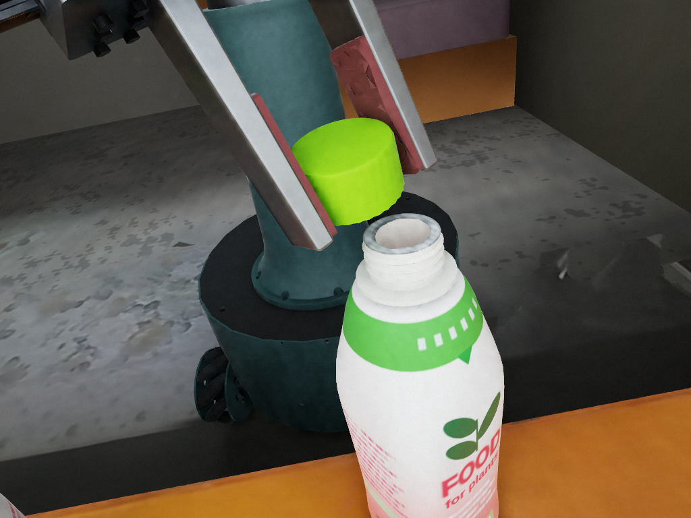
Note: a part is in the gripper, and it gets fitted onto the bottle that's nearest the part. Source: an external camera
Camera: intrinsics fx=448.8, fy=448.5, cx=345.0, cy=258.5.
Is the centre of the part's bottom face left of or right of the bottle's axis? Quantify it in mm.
Left, 13 mm
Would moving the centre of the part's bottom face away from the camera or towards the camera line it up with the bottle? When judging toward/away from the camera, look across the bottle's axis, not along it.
Away
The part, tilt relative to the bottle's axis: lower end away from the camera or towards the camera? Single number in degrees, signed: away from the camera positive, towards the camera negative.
9
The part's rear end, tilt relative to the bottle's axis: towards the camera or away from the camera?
Towards
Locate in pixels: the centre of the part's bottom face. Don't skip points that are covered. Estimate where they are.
[352, 191]
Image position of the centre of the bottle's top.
[401, 232]
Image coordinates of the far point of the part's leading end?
[349, 164]
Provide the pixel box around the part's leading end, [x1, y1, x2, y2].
[302, 162, 404, 225]
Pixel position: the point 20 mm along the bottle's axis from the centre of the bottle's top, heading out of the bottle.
[394, 175]
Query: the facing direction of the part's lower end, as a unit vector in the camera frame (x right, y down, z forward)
[0.24, 0.71, 0.66]
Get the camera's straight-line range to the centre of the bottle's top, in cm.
14.7 cm
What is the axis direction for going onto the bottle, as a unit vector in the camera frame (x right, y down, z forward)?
[0.16, 0.82, 0.55]
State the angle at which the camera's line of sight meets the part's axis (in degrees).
57°
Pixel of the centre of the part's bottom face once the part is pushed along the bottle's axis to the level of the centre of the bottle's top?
[360, 242]
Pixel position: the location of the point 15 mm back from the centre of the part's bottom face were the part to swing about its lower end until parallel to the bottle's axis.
[343, 143]
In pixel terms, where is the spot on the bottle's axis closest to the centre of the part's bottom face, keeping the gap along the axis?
[395, 181]
